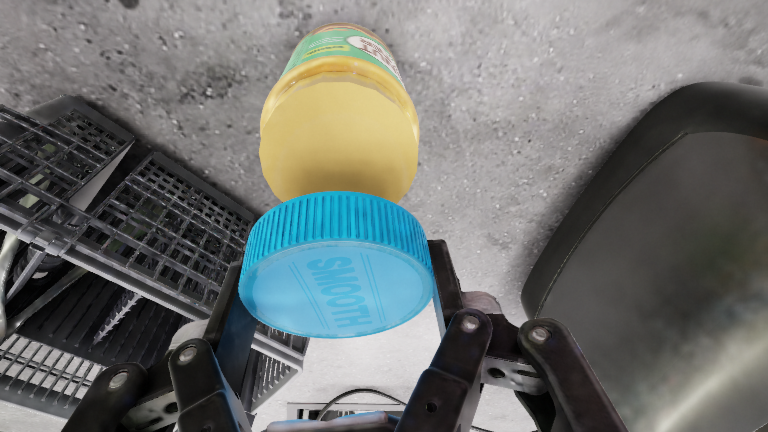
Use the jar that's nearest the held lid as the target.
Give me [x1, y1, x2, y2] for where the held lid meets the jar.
[70, 0, 500, 430]
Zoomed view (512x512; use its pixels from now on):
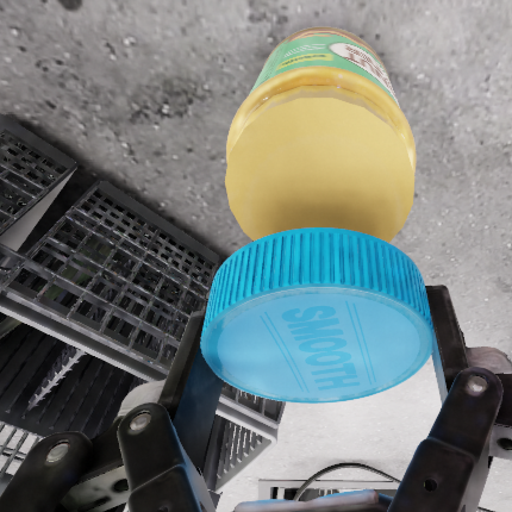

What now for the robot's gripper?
Swing the held lid's back end 13 deg towards the camera, pivoting on its leading end. Move the held lid 28 mm towards the camera. Then push it straight on.

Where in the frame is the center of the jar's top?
(321, 192)

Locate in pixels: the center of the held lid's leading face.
(321, 301)

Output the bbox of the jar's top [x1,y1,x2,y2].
[224, 96, 414, 268]

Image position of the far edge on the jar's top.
(319, 268)

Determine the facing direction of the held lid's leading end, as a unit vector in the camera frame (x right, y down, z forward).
[-0.07, -0.75, 0.66]

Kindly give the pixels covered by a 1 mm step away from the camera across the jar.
2.5

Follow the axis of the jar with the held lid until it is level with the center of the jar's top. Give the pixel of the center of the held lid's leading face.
(322, 257)
